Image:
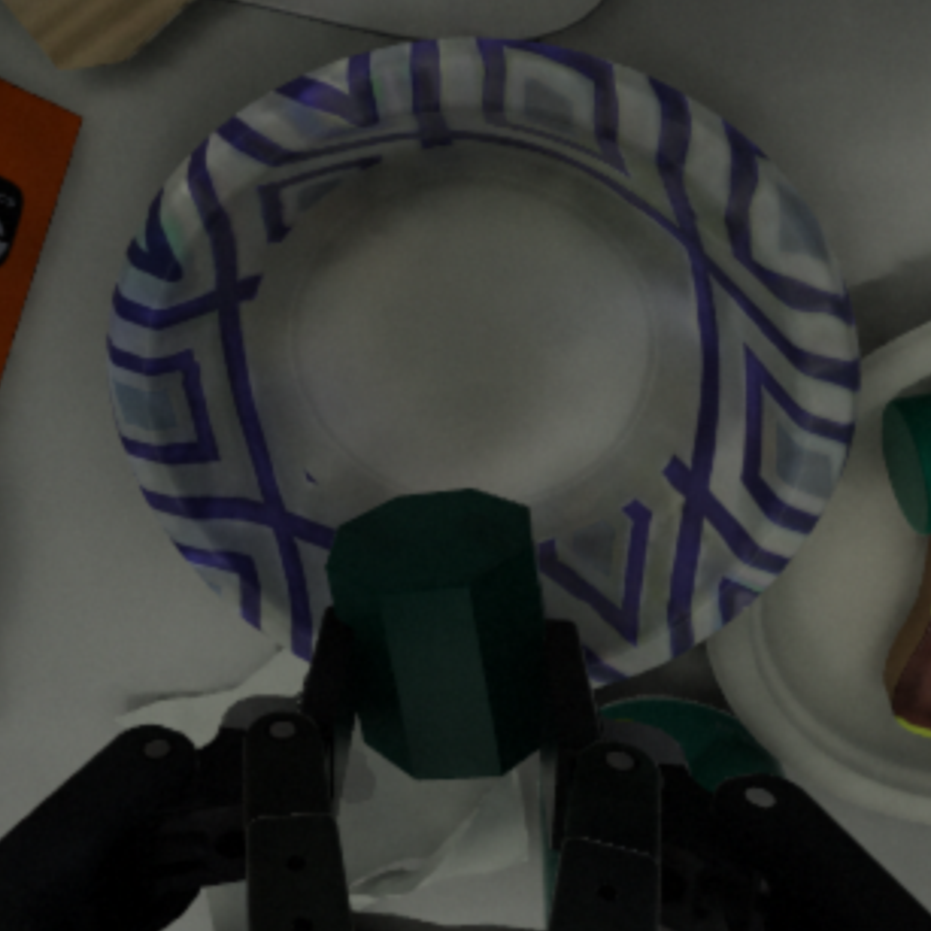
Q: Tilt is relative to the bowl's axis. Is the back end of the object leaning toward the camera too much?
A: Yes
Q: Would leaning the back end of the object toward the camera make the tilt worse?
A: Yes
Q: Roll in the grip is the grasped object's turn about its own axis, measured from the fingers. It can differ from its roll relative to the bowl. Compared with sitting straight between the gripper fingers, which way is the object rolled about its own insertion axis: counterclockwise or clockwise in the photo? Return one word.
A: counterclockwise
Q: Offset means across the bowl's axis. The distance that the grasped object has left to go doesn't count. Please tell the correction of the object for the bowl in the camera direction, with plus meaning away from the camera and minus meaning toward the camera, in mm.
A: -32 mm
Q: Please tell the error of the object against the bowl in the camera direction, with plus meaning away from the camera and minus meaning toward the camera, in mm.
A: +32 mm
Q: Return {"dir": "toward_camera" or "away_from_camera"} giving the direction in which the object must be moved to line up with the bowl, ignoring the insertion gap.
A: {"dir": "toward_camera"}
